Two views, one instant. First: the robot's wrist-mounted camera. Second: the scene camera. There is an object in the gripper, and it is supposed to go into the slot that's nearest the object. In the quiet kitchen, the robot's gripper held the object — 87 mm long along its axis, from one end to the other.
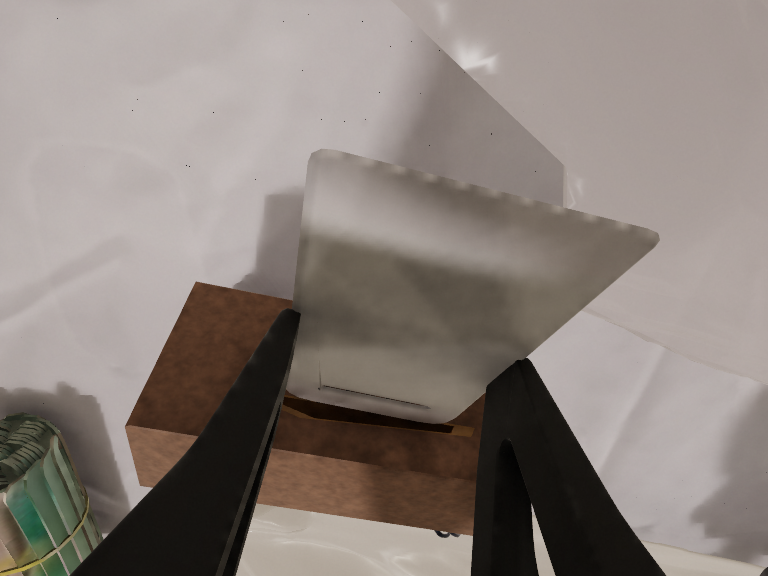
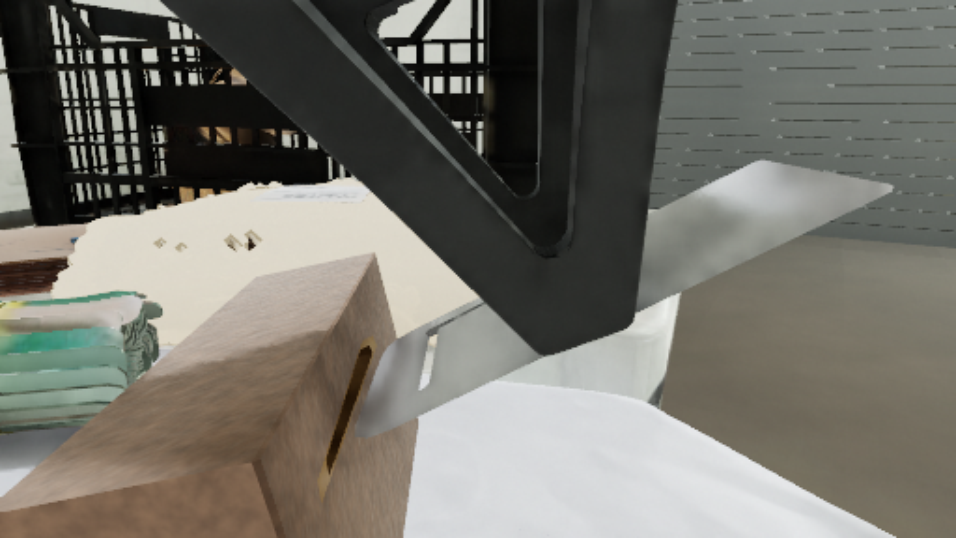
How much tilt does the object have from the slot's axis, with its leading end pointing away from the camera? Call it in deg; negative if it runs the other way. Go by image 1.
+15
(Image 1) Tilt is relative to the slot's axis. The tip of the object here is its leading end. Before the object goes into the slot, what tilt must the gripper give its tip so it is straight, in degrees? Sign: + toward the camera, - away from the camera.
+15°
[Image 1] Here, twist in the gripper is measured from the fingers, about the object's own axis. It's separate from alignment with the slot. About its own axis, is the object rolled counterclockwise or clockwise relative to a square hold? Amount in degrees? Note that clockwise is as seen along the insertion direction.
Clockwise, 1 degree
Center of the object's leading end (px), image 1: (365, 411)
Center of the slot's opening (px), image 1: (368, 419)
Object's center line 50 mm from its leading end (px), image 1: (415, 329)
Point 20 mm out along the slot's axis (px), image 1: (385, 374)
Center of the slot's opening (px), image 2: (351, 391)
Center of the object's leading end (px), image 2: (368, 387)
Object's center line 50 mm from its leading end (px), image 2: (618, 266)
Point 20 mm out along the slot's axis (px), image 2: (459, 369)
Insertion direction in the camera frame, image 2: [-0.98, 0.20, 0.03]
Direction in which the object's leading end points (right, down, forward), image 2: [-0.89, 0.44, 0.11]
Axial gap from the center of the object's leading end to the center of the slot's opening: 3 mm
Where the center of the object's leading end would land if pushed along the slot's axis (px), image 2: (353, 390)
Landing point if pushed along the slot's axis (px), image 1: (363, 416)
